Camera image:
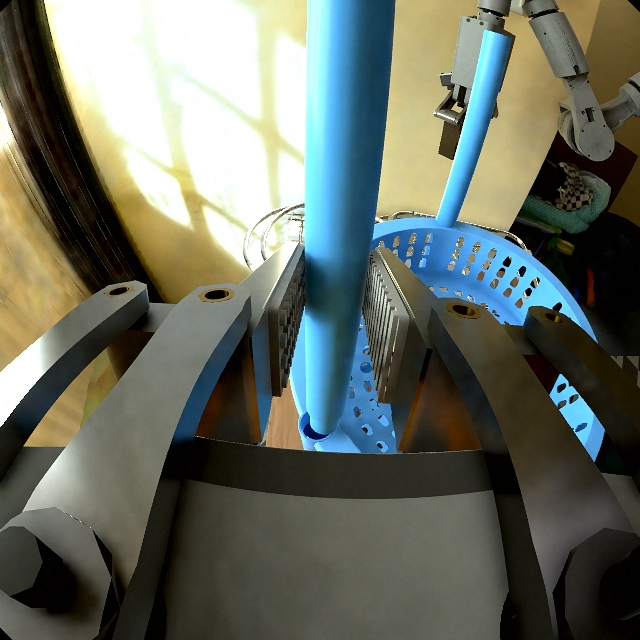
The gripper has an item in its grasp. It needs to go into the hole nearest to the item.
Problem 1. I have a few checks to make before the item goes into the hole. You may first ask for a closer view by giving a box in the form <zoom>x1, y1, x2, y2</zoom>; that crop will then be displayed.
<zoom>280, 370, 380, 470</zoom>
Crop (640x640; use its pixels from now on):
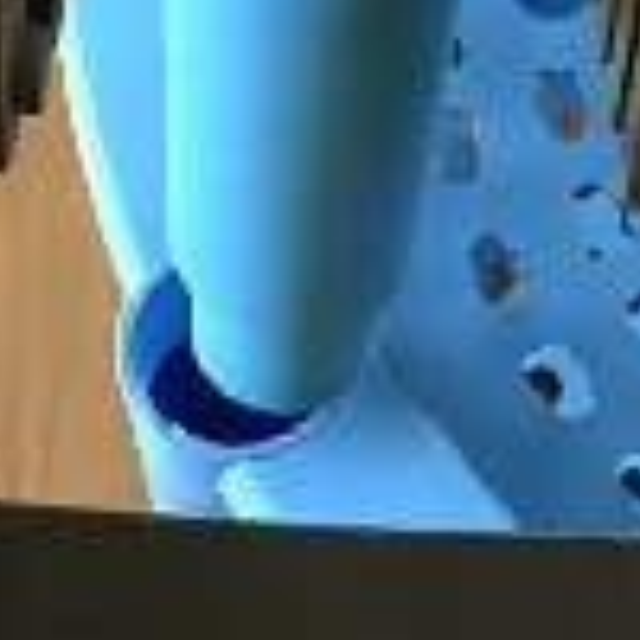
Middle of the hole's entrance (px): (236, 346)
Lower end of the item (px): (285, 334)
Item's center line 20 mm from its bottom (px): (294, 222)
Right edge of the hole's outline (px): (339, 346)
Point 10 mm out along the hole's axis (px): (236, 318)
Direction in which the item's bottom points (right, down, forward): [-0.03, 0.74, 0.67]

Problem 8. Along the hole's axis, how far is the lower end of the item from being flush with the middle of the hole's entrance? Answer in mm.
Hard to tell from nearly end-on: roughly 0 to 9 mm. A side view would help.

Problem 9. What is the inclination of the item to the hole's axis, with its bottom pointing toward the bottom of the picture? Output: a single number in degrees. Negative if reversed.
13

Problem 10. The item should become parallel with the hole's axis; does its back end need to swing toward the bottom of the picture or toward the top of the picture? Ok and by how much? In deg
13 deg down

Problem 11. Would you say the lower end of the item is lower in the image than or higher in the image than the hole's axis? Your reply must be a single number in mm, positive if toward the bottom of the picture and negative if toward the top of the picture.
0.0

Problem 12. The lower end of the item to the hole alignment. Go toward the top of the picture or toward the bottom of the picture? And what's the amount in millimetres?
0.0 mm
